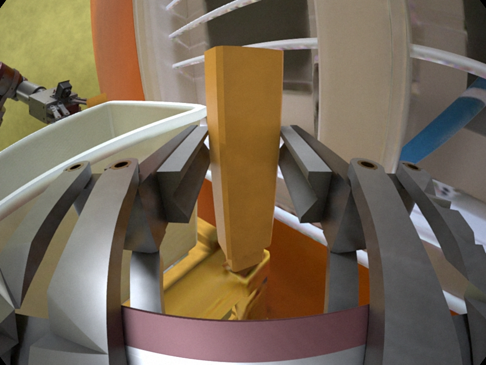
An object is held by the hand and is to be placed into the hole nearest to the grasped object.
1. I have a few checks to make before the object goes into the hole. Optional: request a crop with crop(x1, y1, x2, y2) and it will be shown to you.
crop(150, 130, 350, 330)
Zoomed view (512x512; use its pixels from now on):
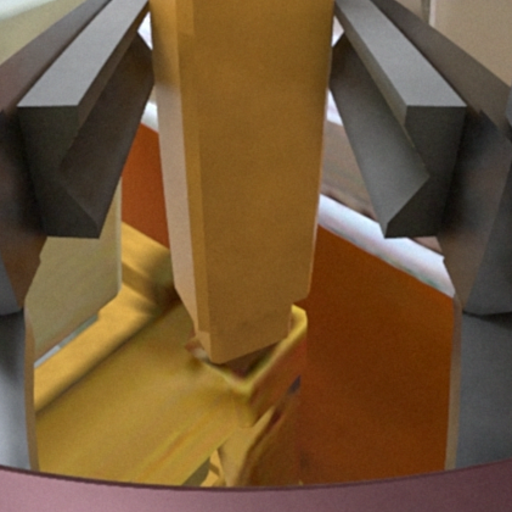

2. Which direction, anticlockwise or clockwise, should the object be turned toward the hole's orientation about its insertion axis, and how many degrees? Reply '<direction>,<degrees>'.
anticlockwise,25

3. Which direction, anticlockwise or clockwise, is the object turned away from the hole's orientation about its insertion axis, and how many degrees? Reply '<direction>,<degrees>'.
clockwise,25

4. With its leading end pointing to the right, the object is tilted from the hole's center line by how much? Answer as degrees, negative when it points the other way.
-5

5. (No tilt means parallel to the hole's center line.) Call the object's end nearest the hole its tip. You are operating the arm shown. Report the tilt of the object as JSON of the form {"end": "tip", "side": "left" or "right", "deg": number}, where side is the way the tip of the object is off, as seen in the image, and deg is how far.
{"end": "tip", "side": "left", "deg": 5}

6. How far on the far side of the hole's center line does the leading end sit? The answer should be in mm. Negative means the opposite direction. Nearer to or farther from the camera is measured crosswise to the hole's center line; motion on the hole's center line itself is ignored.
-5.0

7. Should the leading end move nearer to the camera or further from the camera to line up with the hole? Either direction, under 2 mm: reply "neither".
further

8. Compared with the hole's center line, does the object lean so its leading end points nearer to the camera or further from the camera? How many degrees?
nearer, 1 degree

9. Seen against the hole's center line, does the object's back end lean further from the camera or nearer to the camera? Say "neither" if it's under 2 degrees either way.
neither

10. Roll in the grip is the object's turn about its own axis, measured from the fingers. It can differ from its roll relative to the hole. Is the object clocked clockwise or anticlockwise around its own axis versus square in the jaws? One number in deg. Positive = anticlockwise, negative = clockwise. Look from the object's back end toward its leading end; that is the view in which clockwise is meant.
26

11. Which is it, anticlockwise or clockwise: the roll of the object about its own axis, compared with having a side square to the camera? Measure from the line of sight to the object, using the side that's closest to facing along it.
anticlockwise

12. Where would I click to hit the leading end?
(242, 332)

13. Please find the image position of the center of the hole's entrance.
(245, 332)

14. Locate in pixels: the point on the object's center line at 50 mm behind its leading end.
(242, 202)

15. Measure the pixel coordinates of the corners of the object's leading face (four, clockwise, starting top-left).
(192, 328), (267, 301), (292, 335), (213, 366)

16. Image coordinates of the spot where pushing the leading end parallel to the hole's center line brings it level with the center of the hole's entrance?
(244, 344)
